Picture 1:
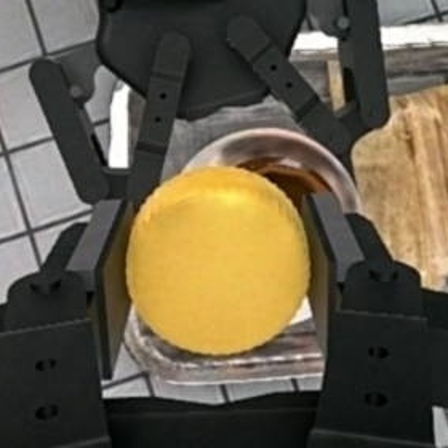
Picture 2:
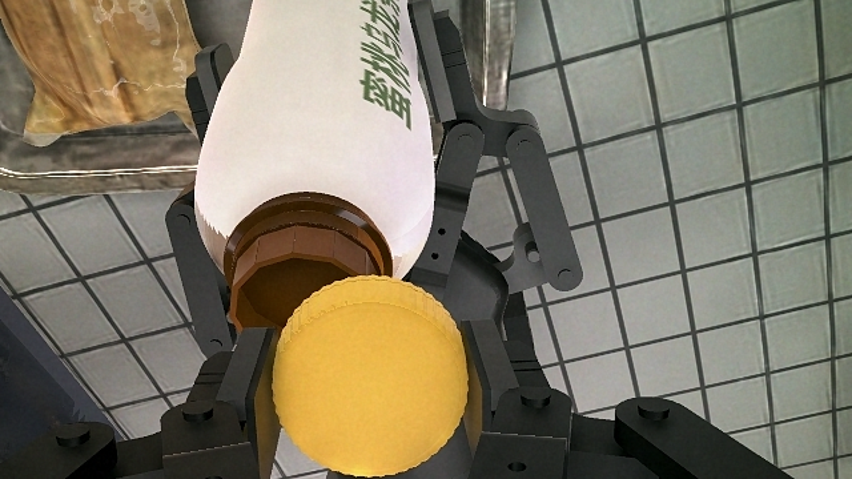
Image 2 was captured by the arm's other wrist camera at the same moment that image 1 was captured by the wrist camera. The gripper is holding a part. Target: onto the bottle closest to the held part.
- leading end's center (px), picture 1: x=218, y=248
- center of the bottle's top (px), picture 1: x=277, y=231
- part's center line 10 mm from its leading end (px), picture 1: x=218, y=269
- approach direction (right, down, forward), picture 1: [-0.04, 0.11, 0.99]
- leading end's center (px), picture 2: x=371, y=364
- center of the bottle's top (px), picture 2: x=304, y=311
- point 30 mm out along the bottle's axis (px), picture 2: x=293, y=411
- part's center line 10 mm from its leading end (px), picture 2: x=370, y=384
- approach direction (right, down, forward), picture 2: [-0.03, -0.61, 0.79]
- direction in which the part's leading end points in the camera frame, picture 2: [-0.05, -0.27, 0.96]
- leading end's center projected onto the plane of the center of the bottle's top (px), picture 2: x=372, y=302
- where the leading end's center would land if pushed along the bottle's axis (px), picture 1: x=217, y=243
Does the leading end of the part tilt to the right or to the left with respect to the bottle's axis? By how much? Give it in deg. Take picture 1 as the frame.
0°
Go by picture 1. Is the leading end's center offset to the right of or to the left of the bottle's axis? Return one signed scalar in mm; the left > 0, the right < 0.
+15
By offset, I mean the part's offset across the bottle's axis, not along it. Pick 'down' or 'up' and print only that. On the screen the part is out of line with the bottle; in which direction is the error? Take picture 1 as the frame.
down
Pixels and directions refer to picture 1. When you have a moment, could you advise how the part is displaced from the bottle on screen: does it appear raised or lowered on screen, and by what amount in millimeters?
Lowered, 3 mm
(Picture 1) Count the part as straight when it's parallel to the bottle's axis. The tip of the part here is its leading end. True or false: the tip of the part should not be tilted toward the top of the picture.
True
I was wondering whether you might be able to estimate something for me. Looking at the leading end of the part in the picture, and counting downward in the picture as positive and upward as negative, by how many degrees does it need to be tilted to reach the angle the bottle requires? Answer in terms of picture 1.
+22°
